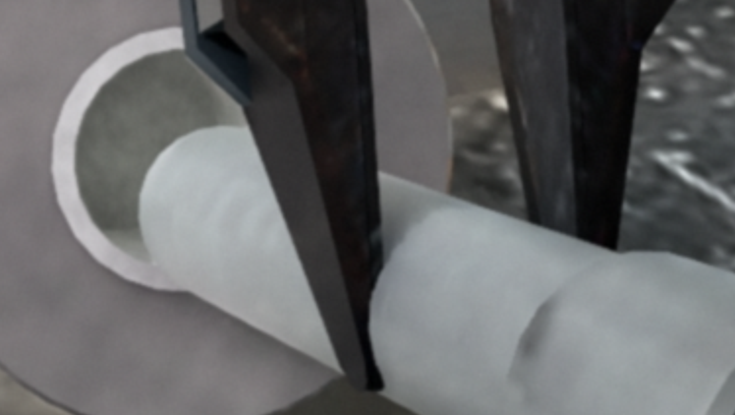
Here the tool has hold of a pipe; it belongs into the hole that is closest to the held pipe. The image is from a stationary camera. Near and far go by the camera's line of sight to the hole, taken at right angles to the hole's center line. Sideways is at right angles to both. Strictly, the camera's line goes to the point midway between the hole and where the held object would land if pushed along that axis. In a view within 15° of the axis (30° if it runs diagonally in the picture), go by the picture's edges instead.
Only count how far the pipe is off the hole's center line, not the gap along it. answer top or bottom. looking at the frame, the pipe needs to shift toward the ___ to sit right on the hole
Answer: top
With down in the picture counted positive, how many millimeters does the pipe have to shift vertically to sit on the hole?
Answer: -3.7 mm
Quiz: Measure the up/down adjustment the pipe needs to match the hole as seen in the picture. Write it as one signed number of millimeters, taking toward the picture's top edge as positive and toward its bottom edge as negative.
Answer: +3.7 mm
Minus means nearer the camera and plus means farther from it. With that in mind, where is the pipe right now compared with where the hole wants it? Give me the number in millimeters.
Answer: +6.3 mm
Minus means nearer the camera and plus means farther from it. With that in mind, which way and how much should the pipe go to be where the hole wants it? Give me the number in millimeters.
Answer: -6.3 mm
